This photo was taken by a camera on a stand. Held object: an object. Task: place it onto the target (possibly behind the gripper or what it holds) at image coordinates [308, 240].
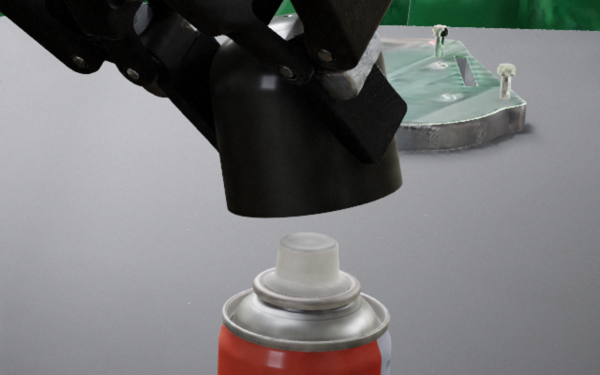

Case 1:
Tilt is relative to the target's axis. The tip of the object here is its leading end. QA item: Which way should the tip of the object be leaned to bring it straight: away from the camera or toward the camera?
The tip should be leaned 5° away from the camera.
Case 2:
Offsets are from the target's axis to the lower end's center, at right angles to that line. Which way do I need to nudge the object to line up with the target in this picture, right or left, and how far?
Left, 1.3 mm
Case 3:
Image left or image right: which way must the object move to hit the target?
Image left
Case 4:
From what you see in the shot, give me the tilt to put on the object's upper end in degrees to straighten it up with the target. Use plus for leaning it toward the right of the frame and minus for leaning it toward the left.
10°
